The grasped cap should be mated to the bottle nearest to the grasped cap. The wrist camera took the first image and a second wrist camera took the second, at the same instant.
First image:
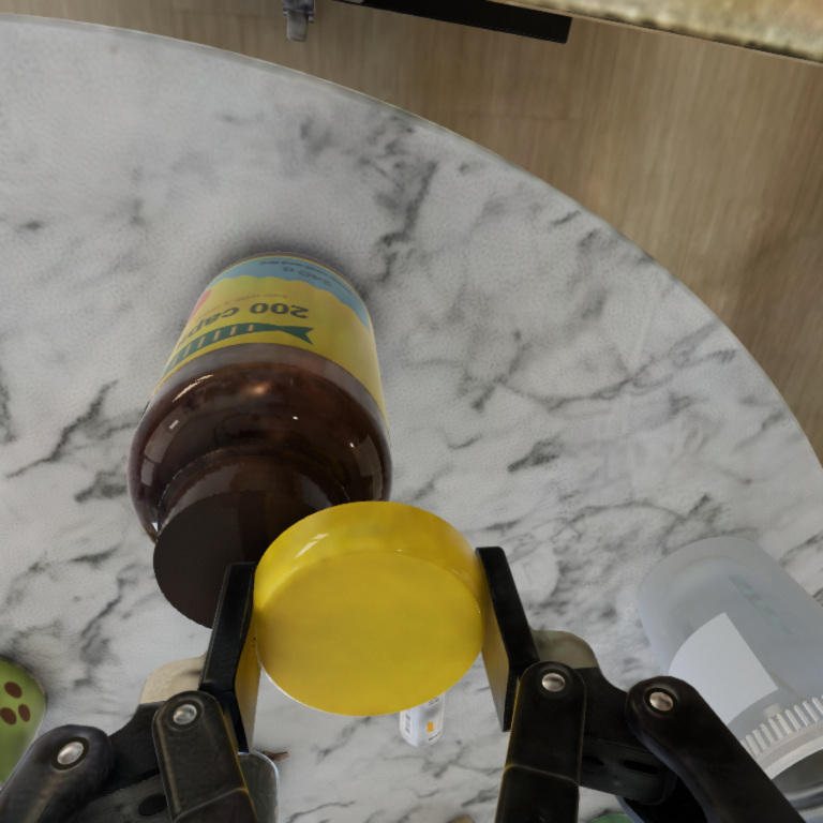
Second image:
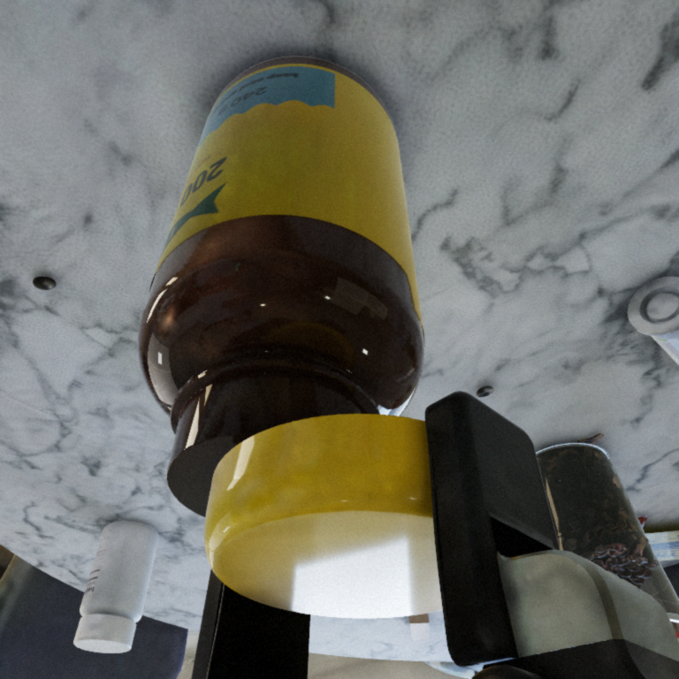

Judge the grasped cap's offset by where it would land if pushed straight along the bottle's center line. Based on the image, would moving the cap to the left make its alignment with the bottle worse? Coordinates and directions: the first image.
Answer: No
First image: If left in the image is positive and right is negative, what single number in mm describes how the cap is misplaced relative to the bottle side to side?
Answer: -29 mm
